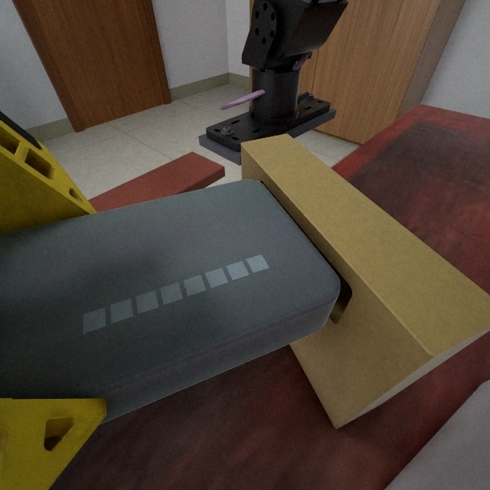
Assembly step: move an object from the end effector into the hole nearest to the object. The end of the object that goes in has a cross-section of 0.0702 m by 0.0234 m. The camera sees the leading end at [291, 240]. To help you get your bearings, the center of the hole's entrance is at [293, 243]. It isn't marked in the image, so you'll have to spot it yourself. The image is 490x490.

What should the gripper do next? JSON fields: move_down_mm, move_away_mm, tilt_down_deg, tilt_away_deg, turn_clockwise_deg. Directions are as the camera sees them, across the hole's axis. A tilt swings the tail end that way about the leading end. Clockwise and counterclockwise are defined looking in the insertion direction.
{"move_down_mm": 1.5, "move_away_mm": 4.8, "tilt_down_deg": 0, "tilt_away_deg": 0, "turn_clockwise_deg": 0}
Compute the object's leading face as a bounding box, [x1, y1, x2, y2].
[259, 178, 346, 316]
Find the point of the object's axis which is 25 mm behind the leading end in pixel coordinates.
[235, 257]
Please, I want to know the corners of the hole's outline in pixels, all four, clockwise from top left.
[259, 178], [354, 291], [336, 326], [258, 216]
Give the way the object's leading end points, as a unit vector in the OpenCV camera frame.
[0.93, -0.28, 0.26]
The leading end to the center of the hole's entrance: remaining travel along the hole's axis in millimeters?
2 mm
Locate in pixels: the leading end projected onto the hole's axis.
[288, 244]
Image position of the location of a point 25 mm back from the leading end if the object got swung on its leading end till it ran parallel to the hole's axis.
[235, 257]
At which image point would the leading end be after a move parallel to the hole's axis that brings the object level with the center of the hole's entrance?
[296, 238]
